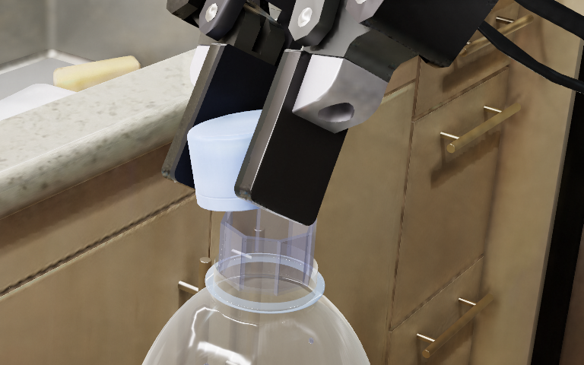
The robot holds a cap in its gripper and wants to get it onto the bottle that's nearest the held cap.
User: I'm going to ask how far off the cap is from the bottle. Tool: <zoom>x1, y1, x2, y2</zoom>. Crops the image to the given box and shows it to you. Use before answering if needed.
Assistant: <zoom>120, 90, 310, 280</zoom>
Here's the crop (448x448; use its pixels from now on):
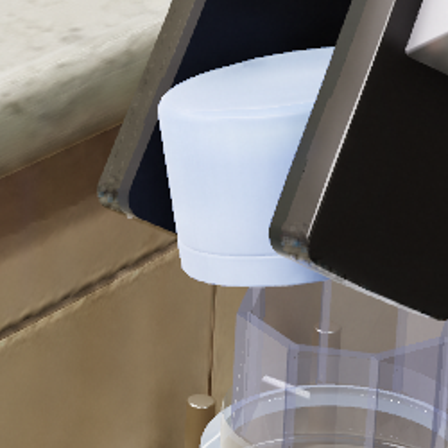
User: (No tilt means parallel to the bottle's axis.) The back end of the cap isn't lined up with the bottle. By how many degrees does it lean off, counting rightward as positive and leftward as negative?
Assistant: -12°
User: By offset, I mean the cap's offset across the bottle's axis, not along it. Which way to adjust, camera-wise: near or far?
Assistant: Near.
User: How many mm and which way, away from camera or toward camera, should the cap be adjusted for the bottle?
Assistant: 5 mm toward the camera.
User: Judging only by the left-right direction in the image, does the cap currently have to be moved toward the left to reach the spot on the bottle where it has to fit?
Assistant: No
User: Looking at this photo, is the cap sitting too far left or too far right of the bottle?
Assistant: It's sitting too far left.
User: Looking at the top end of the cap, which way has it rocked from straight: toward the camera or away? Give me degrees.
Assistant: Away from the camera, 9°
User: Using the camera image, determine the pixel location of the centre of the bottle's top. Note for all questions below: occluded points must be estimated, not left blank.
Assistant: x=351, y=308
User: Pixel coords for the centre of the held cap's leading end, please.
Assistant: x=320, y=244
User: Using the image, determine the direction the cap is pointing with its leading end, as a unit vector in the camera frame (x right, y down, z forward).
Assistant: [0.15, 0.96, 0.25]
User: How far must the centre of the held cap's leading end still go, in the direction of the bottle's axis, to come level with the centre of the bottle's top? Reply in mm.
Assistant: 5 mm
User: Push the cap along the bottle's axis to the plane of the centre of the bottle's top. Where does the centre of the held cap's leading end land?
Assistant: x=318, y=286
